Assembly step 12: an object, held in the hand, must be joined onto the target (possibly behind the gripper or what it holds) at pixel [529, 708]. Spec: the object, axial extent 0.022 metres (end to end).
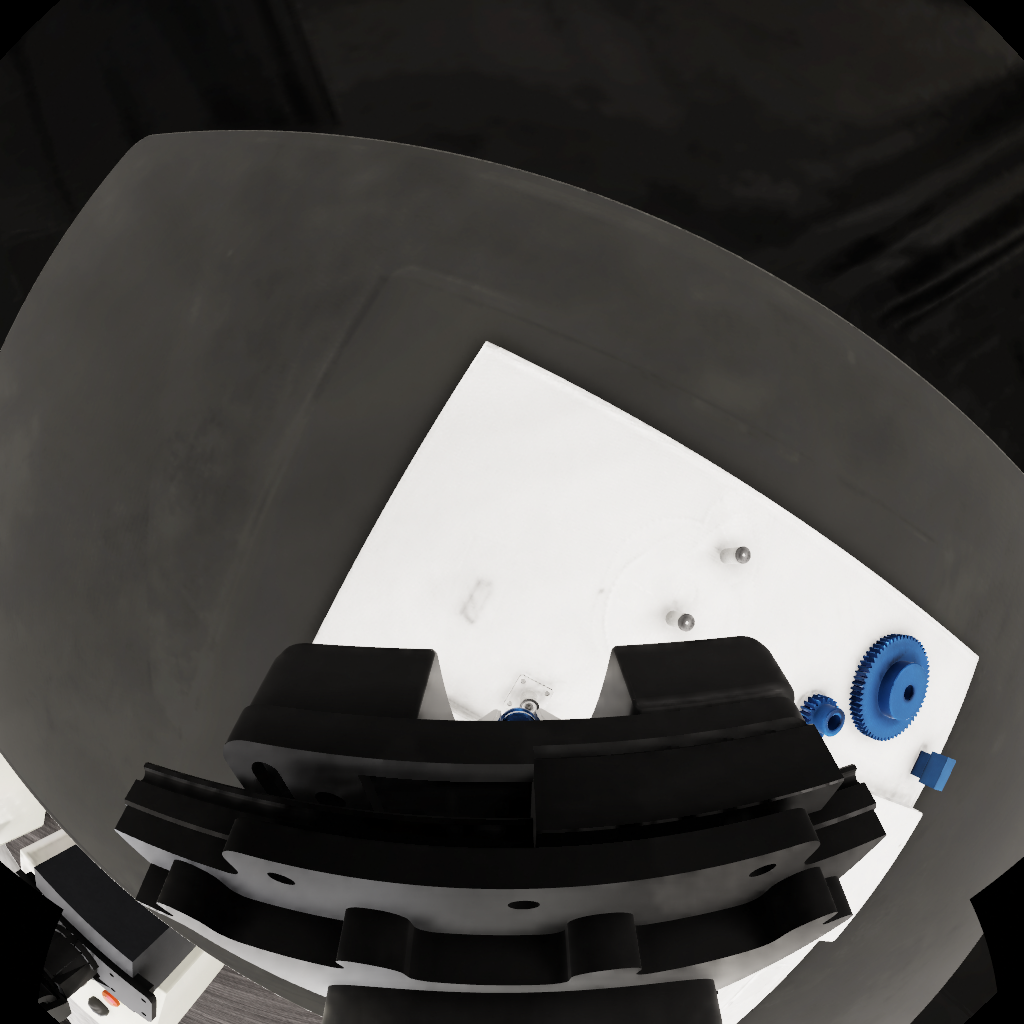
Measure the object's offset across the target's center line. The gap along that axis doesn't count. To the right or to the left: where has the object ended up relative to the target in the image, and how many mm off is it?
To the left, 4.6 mm

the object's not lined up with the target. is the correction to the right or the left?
to the right

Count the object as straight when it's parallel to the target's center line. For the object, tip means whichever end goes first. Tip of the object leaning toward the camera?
No

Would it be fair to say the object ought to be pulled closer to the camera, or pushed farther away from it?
pushed

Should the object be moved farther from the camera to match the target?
Yes
